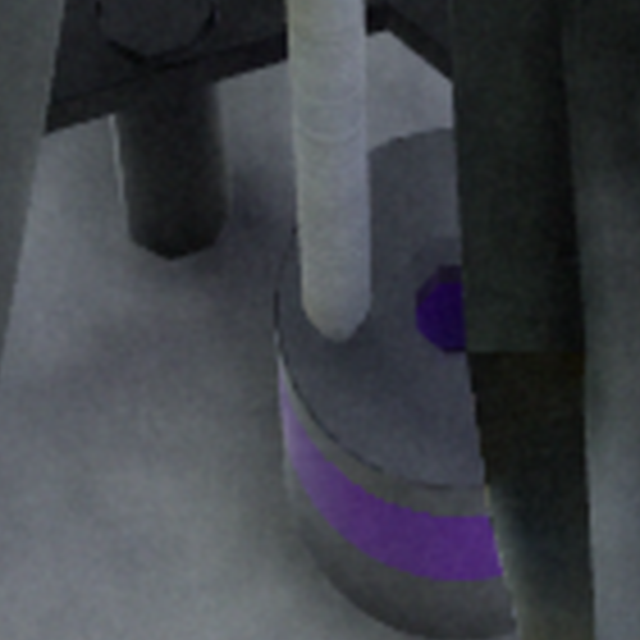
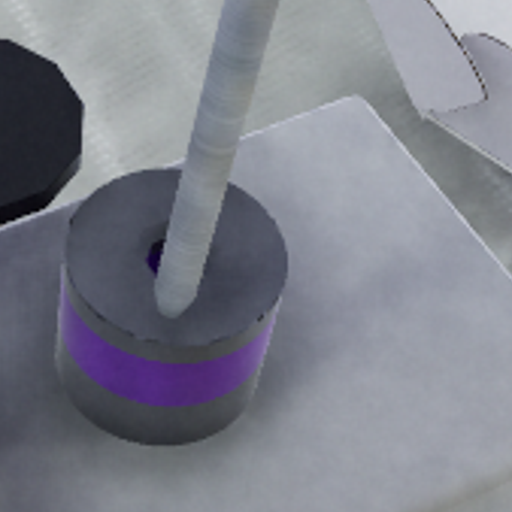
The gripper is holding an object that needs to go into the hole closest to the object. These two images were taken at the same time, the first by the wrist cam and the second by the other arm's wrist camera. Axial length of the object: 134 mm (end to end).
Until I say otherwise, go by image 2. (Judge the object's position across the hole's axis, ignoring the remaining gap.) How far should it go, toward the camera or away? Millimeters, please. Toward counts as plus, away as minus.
-9.5 mm
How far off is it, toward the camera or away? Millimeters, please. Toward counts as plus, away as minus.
+9.5 mm
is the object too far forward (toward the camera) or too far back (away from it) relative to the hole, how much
too far forward, 9.5 mm
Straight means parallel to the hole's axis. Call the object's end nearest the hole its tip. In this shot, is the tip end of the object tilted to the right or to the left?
It's tilted to the left.
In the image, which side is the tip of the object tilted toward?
Left
